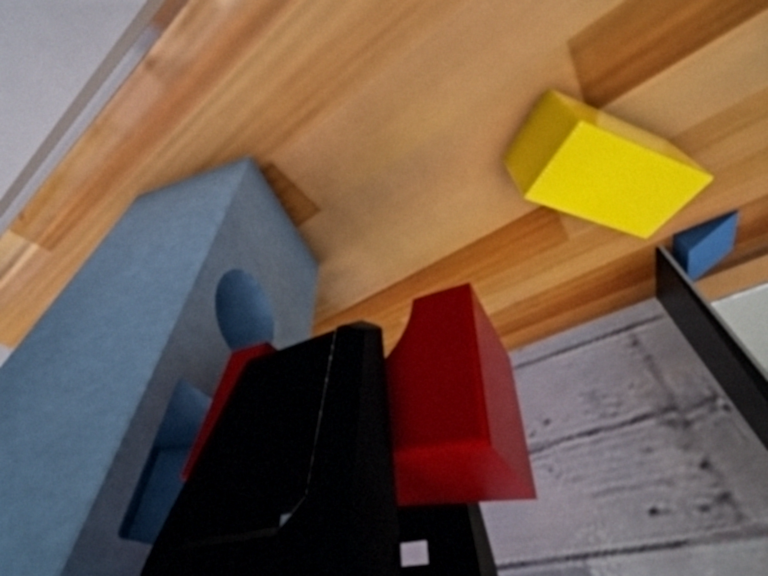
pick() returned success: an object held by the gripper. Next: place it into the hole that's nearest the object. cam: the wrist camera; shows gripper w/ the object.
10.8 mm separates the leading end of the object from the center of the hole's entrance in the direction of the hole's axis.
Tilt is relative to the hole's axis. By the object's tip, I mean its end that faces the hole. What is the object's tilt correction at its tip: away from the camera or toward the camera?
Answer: The tip needs 13° toward the camera.
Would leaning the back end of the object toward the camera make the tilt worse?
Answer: Yes
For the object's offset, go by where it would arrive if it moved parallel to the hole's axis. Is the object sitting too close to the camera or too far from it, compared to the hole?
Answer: Too far
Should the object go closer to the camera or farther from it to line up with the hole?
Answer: Closer
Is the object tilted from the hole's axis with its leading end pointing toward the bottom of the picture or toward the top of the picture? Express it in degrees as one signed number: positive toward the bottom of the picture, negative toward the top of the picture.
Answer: -1
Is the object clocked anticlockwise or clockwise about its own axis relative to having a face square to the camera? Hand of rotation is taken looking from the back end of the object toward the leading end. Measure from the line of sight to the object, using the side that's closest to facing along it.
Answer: Clockwise
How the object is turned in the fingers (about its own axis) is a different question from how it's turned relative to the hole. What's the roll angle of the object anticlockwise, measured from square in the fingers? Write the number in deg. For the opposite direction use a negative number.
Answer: -2
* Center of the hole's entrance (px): [204, 469]
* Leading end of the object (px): [255, 431]
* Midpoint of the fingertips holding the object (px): [364, 377]
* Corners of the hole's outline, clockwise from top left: [179, 376], [256, 430], [229, 561], [115, 537]
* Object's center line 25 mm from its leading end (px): [340, 417]
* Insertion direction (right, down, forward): [-0.95, 0.24, 0.19]
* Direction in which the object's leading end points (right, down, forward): [-0.88, 0.28, 0.39]
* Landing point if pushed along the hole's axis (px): [217, 438]
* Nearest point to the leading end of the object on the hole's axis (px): [245, 462]
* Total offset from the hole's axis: 7.7 mm
